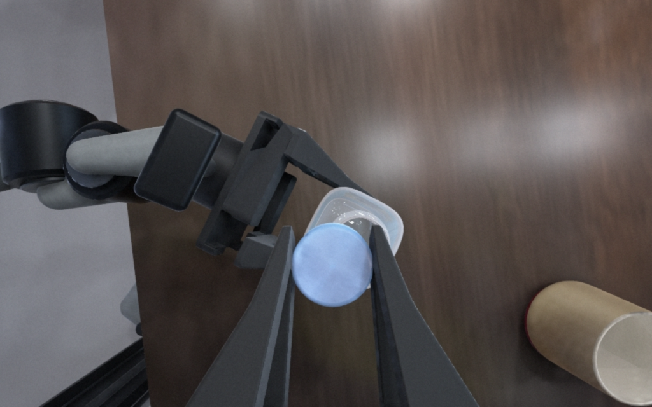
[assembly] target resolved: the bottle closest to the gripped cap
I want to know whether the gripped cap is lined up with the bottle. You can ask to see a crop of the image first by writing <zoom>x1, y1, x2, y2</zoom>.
<zoom>250, 160, 430, 340</zoom>
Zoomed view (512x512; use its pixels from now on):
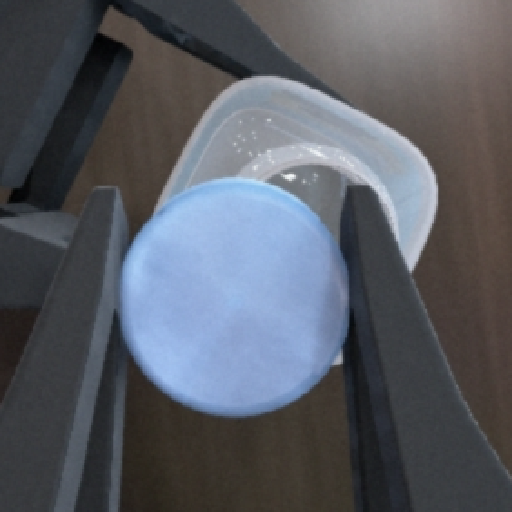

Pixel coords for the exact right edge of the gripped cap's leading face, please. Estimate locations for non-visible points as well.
[341, 283]

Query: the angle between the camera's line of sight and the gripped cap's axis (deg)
8.9 degrees

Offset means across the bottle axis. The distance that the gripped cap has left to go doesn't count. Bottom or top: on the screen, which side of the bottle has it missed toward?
bottom

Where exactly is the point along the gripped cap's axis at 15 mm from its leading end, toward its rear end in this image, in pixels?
[234, 301]

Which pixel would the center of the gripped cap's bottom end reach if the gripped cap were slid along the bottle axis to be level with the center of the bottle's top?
[234, 271]

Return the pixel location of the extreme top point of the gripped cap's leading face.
[234, 177]

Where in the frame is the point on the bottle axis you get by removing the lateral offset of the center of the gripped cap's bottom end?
[324, 253]

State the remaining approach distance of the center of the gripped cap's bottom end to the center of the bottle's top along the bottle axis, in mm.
Unclear when looking along the axis: roughly 6 to 22 mm. A look from the side would help.

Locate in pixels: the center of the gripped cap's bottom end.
[235, 283]

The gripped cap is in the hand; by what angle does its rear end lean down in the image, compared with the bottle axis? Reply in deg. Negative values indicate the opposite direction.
0.3

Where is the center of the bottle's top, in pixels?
[315, 244]

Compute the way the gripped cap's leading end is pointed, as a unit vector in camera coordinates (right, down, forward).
[0.03, 0.02, 1.00]
